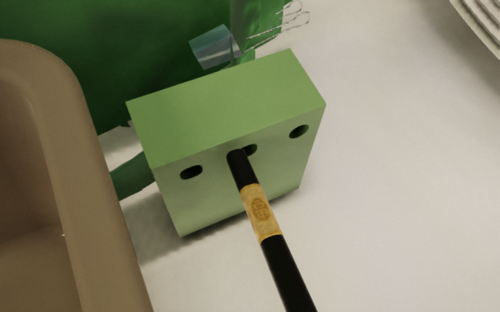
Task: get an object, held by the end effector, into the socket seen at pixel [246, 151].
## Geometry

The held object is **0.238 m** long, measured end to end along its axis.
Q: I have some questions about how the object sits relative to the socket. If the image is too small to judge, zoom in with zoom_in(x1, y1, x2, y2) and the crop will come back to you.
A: zoom_in(150, 130, 260, 240)
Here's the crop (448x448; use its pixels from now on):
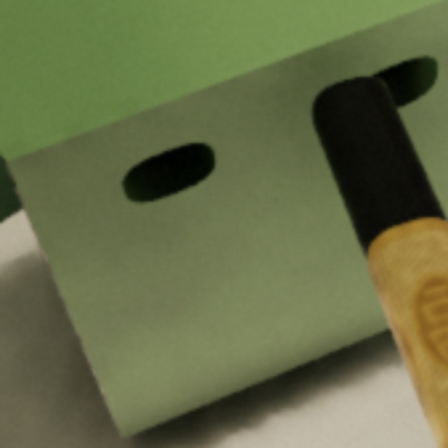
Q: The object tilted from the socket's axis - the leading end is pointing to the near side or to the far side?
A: far side
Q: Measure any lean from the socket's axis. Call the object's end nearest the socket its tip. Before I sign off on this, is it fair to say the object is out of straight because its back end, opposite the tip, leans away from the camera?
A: No
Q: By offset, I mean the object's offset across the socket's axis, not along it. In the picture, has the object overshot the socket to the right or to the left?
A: It has overshot to the left.
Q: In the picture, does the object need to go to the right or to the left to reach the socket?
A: It needs to go to the right.
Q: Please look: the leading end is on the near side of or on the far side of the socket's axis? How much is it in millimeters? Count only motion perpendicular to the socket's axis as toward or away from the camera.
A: 10 mm to the near side
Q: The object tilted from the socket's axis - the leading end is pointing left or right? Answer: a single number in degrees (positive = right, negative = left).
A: 1.9
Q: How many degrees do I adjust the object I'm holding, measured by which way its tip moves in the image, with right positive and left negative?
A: -1.9°
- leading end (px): [349, 103]
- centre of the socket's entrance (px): [395, 87]
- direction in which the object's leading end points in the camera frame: [-0.30, -0.65, 0.70]
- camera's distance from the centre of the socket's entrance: 14.8 cm
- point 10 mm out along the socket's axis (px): [442, 179]
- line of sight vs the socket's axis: 64.2°
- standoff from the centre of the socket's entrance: 4 mm
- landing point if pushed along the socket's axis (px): [329, 63]
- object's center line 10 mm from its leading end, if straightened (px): [398, 203]
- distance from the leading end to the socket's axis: 11 mm
